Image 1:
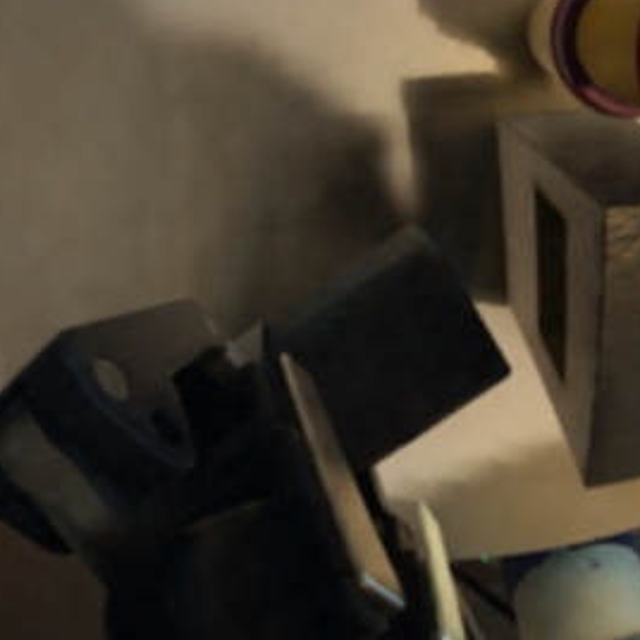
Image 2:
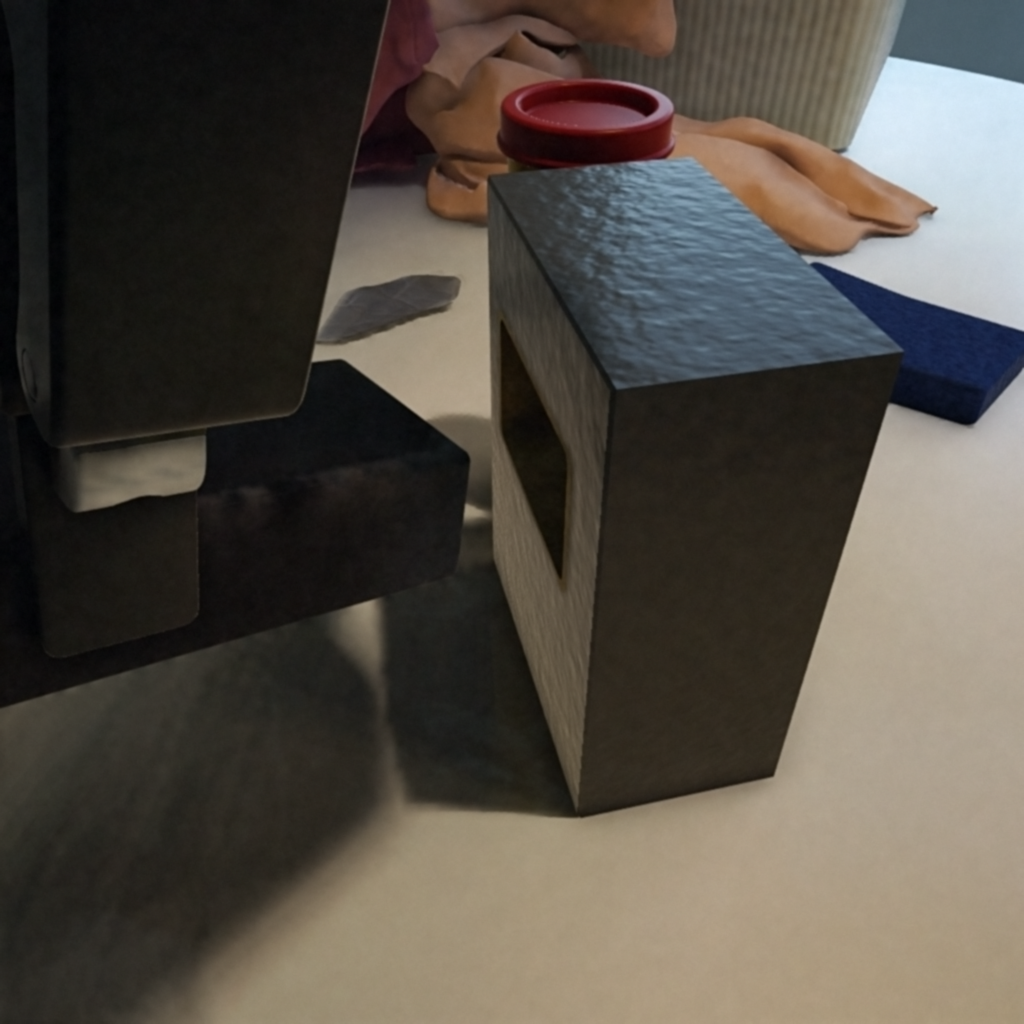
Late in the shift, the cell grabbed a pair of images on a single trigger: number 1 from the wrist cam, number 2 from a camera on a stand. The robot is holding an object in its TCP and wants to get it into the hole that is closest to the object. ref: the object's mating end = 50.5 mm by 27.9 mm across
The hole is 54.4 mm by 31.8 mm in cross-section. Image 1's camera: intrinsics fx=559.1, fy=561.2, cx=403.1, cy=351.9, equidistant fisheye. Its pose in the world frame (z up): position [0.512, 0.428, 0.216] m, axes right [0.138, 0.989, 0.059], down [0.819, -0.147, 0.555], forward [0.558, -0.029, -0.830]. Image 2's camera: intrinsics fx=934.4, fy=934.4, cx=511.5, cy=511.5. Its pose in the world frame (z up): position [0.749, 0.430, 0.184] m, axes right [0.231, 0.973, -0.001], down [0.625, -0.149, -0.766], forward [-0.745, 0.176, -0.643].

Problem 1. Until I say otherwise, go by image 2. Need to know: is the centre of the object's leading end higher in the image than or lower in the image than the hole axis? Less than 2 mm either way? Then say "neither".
neither

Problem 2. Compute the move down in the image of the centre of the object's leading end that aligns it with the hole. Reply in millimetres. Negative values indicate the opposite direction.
0

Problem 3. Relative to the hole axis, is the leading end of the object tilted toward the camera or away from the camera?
Away

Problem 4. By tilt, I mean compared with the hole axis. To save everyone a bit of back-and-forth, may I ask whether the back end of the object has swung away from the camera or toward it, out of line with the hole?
Toward

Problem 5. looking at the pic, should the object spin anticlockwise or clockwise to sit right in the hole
clockwise

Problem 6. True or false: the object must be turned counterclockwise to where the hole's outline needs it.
False

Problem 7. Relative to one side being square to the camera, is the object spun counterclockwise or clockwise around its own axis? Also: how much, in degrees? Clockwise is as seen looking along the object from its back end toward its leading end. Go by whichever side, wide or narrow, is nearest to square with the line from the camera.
Clockwise, 31°

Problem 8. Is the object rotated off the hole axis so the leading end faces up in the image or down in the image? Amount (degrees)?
Up, 3°

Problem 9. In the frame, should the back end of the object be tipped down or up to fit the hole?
up
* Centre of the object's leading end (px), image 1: (464, 296)
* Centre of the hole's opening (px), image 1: (550, 284)
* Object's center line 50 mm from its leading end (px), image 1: (328, 387)
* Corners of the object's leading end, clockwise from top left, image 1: (413, 220), (436, 239), (516, 374), (486, 339)
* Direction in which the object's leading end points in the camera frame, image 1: [0.83, -0.55, -0.05]
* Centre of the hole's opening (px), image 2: (529, 442)
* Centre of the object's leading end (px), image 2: (401, 461)
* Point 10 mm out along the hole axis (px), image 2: (482, 449)
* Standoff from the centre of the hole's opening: 27 mm
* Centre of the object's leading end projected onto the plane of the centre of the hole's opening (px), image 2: (529, 443)
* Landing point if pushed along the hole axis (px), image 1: (550, 284)
